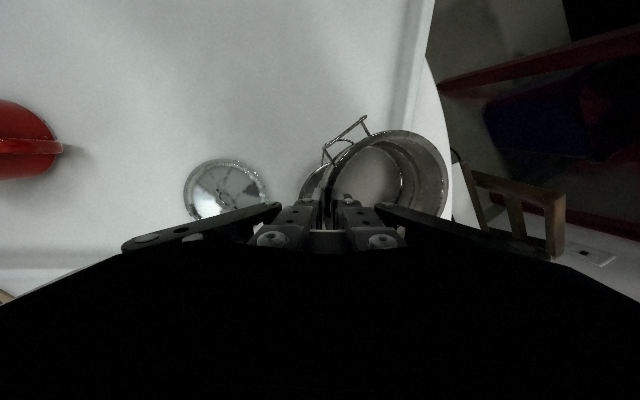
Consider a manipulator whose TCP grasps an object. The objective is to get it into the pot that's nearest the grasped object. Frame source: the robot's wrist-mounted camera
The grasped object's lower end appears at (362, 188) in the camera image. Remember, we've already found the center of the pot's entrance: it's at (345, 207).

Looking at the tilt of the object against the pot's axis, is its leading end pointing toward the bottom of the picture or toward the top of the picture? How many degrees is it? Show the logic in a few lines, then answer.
Leading end at (362, 188)
30 mm back along its center line: (377, 197)
If it were straight, that would be at (374, 195)
The difference has a component of 2.3 px toward the bottom of the picture
At about 1.23 px/mm, that's 2.3 / 1.23 = 1.9 mm
Its tail end leans asin(1.9 / 30) = 4° that way, so its leading end points toward the top of the picture
Answer: 4° up
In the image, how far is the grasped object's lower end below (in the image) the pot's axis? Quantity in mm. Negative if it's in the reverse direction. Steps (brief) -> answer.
Leading end at (362, 188), pot at (345, 207)
Gap along the axis ≈ 9.5 mm
Pushed straight in, it lands at (359, 186)
Its miss has a component of 21.1 px toward the top of the picture
Scale that way ≈ 0.98 px/mm
Offset = 21.1 / 0.98 = 21.5 mm
Answer: -21.5
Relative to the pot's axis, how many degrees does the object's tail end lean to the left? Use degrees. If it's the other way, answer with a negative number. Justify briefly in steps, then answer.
Leading end at (362, 188)
30 mm back along its center line: (377, 197)
If it were straight, that would be at (374, 195)
The difference has a component of 3.0 px to the right
At about 1.21 px/mm, that's 3.0 / 1.21 = 2.5 mm
Its tail end leans asin(2.5 / 30) = 5° that way, so its leading end points to the left
Answer: -5
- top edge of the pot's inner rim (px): (346, 162)
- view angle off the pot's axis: 22°
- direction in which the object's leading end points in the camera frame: [-0.20, -0.30, 0.93]
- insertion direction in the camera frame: [-0.12, -0.25, 0.96]
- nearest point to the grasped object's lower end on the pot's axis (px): (347, 210)
